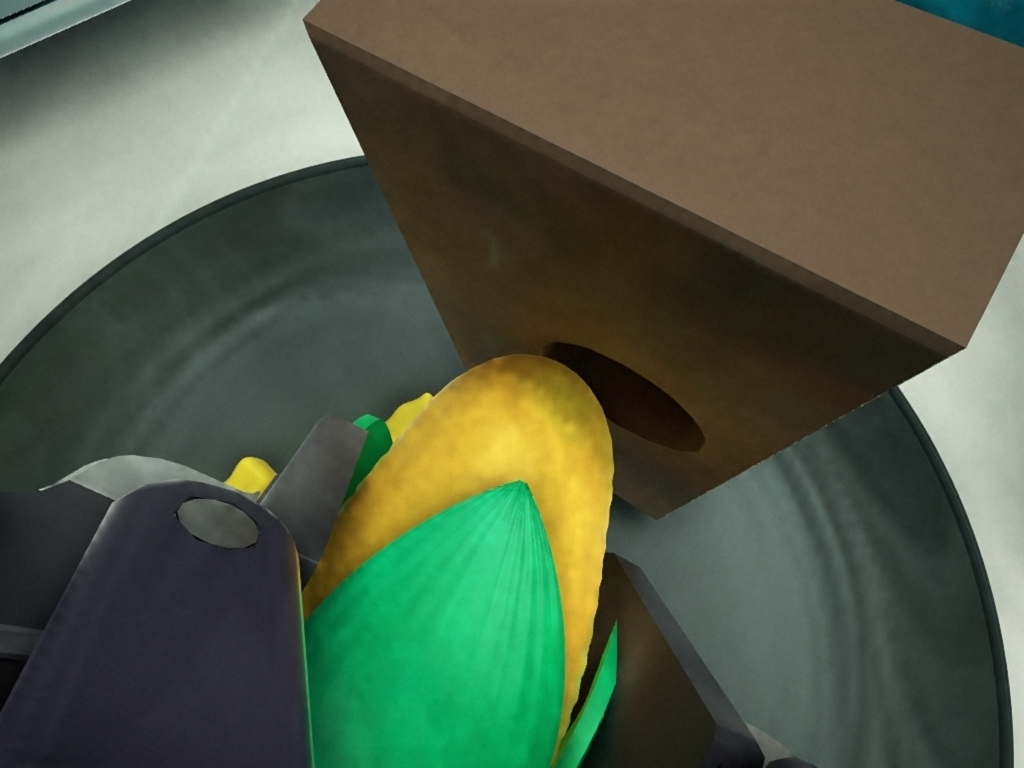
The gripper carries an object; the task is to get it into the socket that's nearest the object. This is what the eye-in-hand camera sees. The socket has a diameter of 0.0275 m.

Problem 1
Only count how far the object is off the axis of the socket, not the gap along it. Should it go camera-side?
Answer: No.

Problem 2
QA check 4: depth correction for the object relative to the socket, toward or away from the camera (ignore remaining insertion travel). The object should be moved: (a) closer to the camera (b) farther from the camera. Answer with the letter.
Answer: b

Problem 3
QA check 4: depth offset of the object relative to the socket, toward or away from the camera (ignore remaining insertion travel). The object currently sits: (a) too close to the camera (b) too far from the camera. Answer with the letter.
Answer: a

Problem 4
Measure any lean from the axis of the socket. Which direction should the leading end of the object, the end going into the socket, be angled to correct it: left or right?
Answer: right

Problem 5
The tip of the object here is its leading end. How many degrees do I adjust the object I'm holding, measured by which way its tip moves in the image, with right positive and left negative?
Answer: 12°

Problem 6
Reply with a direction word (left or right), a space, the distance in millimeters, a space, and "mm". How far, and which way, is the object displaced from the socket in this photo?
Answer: left 11.1 mm
